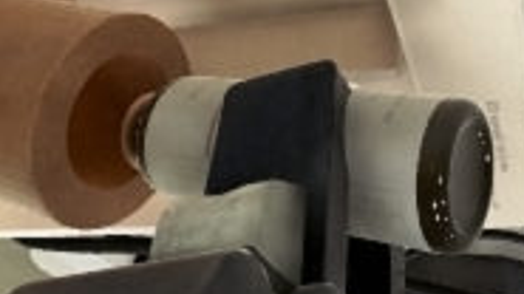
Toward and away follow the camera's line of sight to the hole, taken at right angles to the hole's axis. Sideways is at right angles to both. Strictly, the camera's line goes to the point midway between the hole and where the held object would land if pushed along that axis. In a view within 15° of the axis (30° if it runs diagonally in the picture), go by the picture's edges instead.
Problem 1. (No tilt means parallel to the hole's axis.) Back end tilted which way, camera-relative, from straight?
Toward the camera.
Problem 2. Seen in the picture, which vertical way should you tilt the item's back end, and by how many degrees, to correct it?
Down, 5°
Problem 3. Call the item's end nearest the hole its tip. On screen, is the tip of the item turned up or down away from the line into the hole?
down
